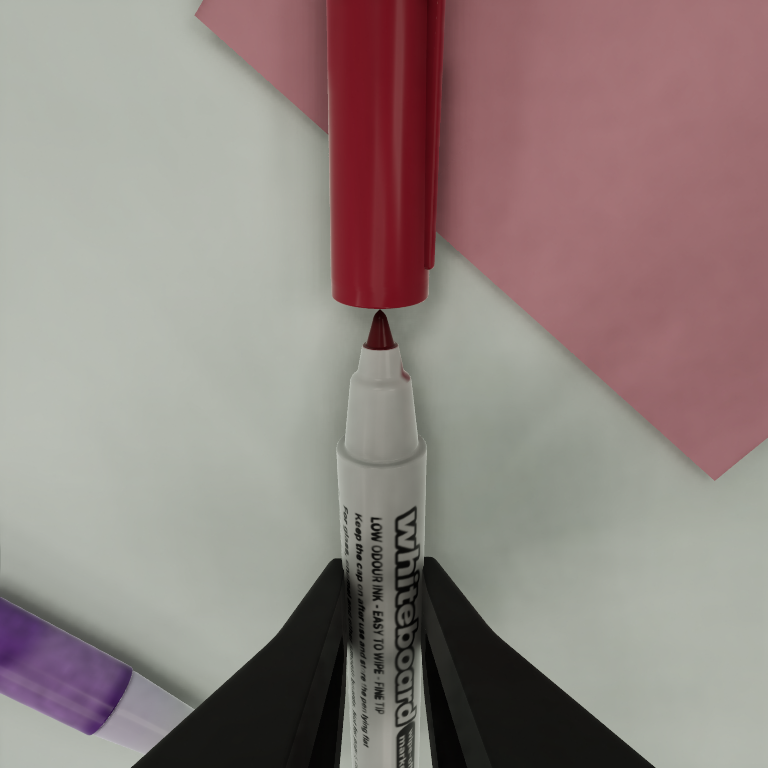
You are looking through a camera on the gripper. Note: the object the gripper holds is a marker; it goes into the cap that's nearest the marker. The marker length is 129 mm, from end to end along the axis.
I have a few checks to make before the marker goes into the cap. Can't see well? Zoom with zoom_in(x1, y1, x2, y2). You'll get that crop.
zoom_in(310, 220, 510, 420)
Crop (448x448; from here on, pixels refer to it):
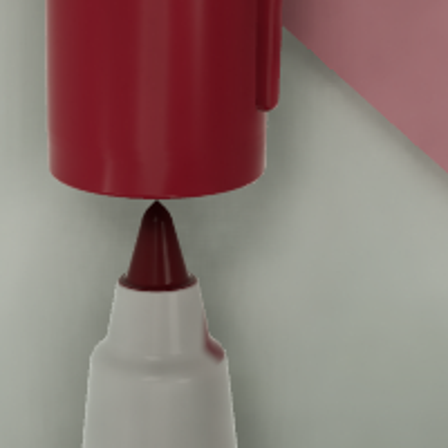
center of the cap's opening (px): [156, 169]
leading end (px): [156, 199]
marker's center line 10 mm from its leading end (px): [158, 328]
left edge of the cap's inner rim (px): [60, 169]
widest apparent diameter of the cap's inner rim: 190 px
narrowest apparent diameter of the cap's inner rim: 50 px
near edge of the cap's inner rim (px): [156, 196]
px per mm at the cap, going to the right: 13.9
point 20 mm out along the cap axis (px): [156, 416]
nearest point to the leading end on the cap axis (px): [156, 199]
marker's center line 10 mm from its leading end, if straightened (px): [156, 326]
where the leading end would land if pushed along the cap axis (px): [156, 169]

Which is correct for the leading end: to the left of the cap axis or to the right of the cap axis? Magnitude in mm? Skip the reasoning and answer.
0 mm
